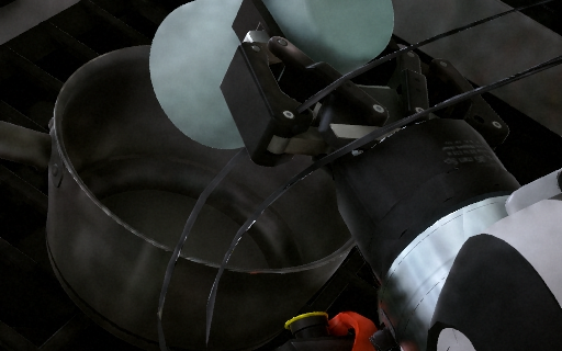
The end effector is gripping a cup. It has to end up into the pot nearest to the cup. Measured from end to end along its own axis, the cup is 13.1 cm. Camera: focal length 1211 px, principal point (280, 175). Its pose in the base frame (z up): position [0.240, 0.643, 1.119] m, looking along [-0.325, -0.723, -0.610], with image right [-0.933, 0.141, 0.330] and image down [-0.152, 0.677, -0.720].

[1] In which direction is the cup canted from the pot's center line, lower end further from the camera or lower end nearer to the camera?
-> further

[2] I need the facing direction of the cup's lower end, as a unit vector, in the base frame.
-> [0.22, -0.54, -0.82]

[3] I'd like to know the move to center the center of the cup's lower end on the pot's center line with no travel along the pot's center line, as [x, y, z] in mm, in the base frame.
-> [-6.7, 31.4, 0.0]

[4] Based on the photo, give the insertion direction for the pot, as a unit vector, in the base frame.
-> [0.00, 0.00, -1.00]

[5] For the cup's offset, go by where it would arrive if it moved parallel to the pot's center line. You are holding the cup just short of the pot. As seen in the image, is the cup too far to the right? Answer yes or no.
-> No

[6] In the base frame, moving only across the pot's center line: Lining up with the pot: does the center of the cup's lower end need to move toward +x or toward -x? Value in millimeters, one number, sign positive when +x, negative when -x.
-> -6.7

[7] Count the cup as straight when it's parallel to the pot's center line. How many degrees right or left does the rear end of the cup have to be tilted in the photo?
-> 23° left.

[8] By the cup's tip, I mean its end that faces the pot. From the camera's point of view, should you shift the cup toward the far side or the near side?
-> The near side

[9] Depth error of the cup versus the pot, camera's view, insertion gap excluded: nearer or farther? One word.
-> farther

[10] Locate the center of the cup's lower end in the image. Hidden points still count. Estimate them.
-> (217, 74)

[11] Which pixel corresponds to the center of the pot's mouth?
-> (219, 148)

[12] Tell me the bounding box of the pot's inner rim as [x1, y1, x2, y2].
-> [61, 47, 369, 268]

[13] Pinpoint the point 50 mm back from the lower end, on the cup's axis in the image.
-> (264, 51)

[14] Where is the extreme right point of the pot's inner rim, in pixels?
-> (369, 207)

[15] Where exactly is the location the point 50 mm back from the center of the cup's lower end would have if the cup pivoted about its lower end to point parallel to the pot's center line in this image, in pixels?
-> (244, 5)

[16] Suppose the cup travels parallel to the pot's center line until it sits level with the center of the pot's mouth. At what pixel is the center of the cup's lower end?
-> (203, 111)
